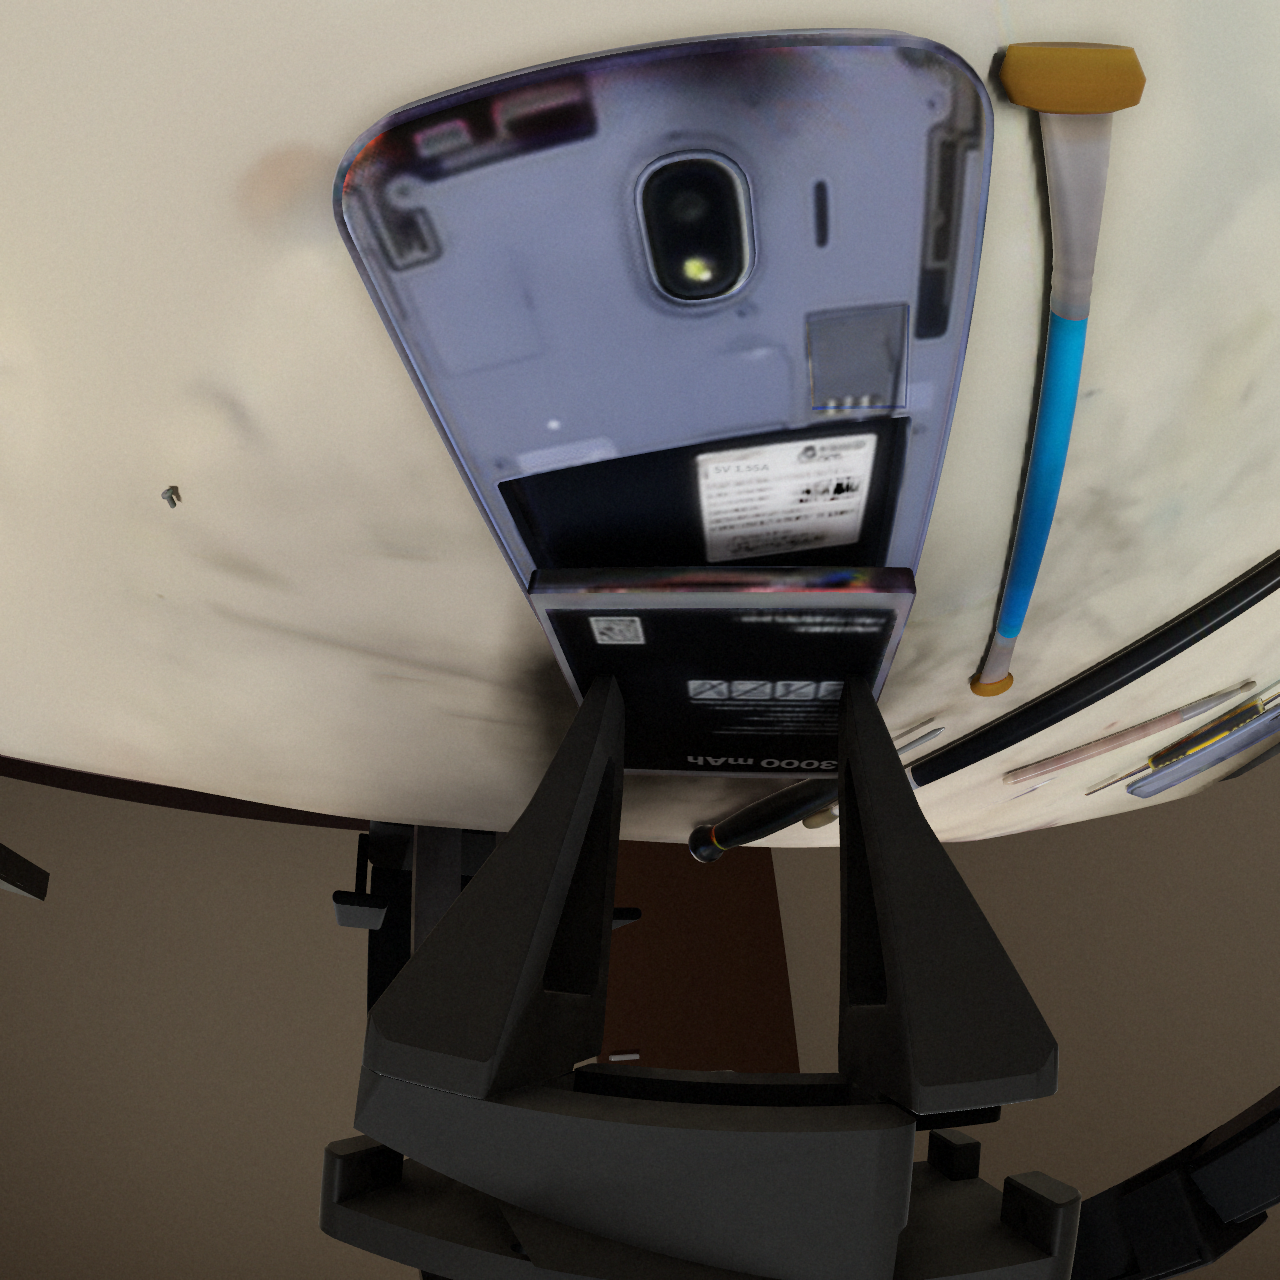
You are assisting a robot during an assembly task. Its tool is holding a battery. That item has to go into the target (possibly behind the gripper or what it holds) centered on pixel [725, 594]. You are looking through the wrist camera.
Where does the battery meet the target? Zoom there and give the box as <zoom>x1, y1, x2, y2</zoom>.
<zoom>340, 120, 1100, 880</zoom>
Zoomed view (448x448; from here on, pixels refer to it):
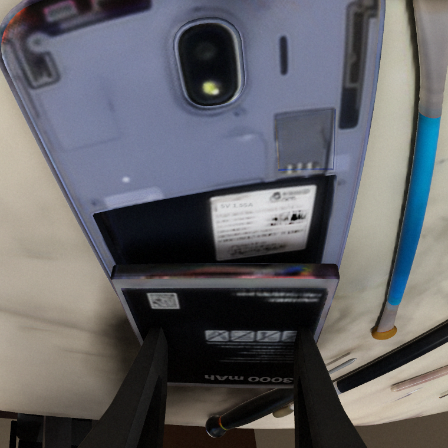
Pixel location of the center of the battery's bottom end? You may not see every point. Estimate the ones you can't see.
x=227, y=334
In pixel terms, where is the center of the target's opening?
x=227, y=279
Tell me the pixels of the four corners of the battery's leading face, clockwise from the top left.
x=112, y=263, x=338, y=262, x=298, y=378, x=159, y=375
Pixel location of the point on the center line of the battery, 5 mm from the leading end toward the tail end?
x=227, y=346
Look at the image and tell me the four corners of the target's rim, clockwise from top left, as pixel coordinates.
x=90, y=213, x=339, y=173, x=309, y=322, x=155, y=346
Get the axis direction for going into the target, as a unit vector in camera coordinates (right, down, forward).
[-0.07, -0.84, 0.54]
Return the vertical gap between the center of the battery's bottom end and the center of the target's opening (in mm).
11.9 mm
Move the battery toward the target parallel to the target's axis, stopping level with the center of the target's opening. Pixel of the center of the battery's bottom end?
x=222, y=306
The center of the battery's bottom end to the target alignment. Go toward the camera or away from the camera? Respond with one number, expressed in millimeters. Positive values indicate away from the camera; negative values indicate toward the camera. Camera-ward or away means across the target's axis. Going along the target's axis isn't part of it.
-16.0
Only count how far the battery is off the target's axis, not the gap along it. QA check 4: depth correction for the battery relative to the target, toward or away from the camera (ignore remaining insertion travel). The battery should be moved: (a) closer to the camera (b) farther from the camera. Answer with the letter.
a
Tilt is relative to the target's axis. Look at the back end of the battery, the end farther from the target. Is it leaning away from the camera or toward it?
Toward it
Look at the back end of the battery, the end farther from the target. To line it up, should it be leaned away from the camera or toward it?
Away
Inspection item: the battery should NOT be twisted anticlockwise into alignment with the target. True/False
False
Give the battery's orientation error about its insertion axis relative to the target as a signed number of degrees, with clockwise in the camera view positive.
2°
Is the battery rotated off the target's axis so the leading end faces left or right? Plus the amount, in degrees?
right, 9 degrees
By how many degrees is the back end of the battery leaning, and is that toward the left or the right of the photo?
9°, toward the left.
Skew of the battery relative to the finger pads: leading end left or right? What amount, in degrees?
0 degrees
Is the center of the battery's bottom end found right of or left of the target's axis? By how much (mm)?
left, 3.0 mm
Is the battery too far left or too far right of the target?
left
